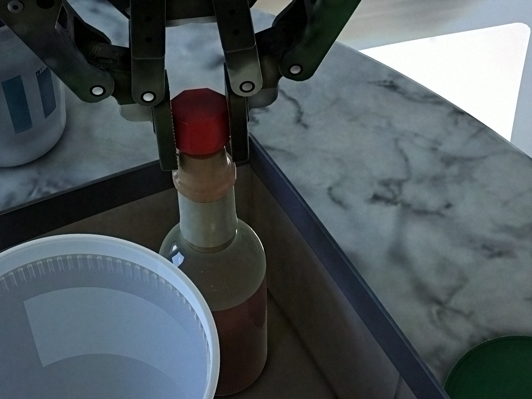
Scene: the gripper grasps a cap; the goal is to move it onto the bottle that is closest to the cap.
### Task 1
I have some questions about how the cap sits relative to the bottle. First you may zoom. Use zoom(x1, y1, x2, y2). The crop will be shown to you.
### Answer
zoom(140, 80, 250, 190)
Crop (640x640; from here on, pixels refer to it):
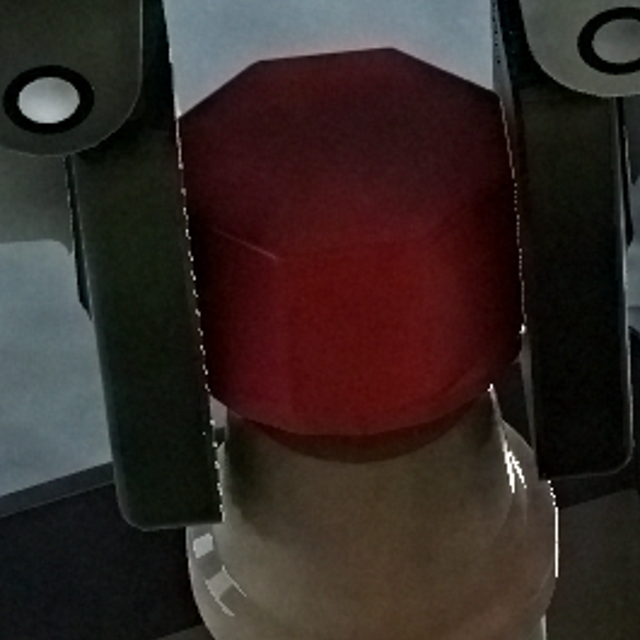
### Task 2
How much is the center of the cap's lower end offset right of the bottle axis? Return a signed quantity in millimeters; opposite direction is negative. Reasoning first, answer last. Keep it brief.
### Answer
Bottom at (353, 327), bottle at (358, 361)
Gap along the axis ≈ 3.7 mm
Pushed straight on, it lands at (356, 361)
Its miss has a component of 1.5 px left
Scale that way ≈ 14.59 px/mm
Offset = 1.5 / 14.59 = 0.1 mm
Answer: -0.1
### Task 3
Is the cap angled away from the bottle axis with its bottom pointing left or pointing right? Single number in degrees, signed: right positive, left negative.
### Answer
1
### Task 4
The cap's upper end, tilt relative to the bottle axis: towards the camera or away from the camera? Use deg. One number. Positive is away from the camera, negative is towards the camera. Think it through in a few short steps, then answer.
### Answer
Bottom at (353, 327)
10 mm back along its center line: (342, 209)
If it were straight, that would be at (346, 232)
The difference has a component of 25.7 px away from the camera
At about 11.35 px/mm, that's 25.7 / 11.35 = 2.3 mm
Its upper end leans asin(2.3 / 10) = 13° that way, so its bottom points towards the camera
Answer: 13
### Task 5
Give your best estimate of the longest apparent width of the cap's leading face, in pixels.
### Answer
349
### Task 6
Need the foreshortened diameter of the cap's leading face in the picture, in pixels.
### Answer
212
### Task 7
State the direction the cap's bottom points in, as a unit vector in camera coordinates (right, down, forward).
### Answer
[0.04, 0.76, 0.65]
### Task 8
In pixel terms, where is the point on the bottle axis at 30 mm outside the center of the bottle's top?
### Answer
(334, 70)
